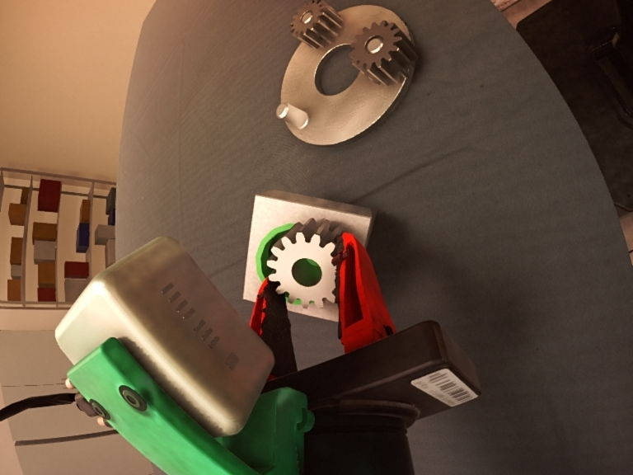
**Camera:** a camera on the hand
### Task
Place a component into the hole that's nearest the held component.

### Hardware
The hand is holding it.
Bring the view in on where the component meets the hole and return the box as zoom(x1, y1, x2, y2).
zoom(220, 160, 410, 350)
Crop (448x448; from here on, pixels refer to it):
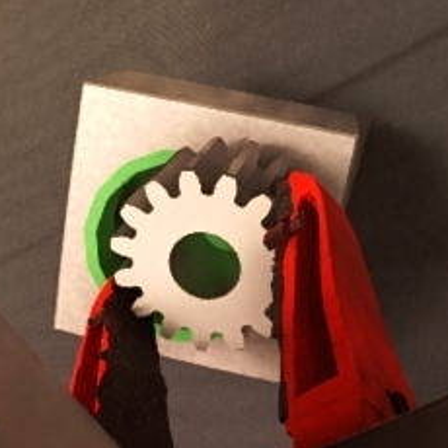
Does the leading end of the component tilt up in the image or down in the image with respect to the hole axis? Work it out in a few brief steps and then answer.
Leading end at x=230, y=221
20 mm back along its center line: x=210, y=255
If it were straight, that would be at x=217, y=246
The difference has a component of 9.2 px down in the image
At about 4.43 px/mm, that's 9.2 / 4.43 = 2.1 mm
Its back end leans asin(2.1 / 20) = 6° that way, so its leading end points up in the image
=> Up
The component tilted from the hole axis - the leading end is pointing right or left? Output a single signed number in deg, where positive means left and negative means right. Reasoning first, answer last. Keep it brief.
Leading end at x=230, y=221
20 mm back along its center line: x=210, y=255
If it were straight, that would be at x=217, y=246
The difference has a component of 6.5 px left
At about 4.61 px/mm, that's 6.5 / 4.61 = 1.4 mm
Its back end leans asin(1.4 / 20) = 4° that way, so its leading end points right
=> -4
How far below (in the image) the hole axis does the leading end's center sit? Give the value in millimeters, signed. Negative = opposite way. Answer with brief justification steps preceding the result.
Leading end at x=230, y=221, hole at x=179, y=249
Gap along the axis ≈ 3.1 mm
Pushed straight in, it lands at x=232, y=218
Its miss has a component of 33.9 px up in the image
Scale that way ≈ 3.89 px/mm
Offset = 33.9 / 3.89 = 8.7 mm
=> -8.7
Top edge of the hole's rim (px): x=178, y=162
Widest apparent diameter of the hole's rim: 176 px
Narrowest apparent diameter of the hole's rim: 162 px
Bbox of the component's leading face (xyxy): [147, 136, 319, 300]
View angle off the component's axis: 25°
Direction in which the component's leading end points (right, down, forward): [0.22, -0.32, 0.92]
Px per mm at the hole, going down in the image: 3.8
